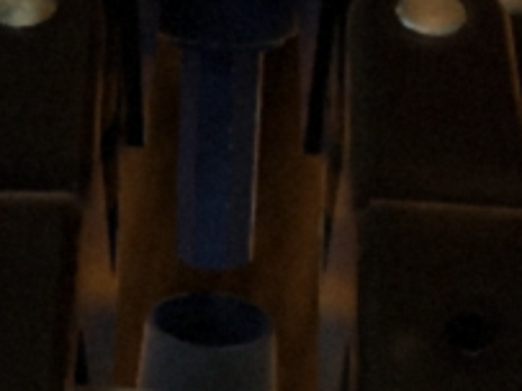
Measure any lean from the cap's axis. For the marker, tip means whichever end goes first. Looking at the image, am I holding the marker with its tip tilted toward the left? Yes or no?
No

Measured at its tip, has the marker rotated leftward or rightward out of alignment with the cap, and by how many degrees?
Rightward, 2°

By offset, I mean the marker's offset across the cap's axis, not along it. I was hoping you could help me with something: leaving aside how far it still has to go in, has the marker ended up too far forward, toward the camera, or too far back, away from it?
back

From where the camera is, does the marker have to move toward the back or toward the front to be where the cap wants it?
front
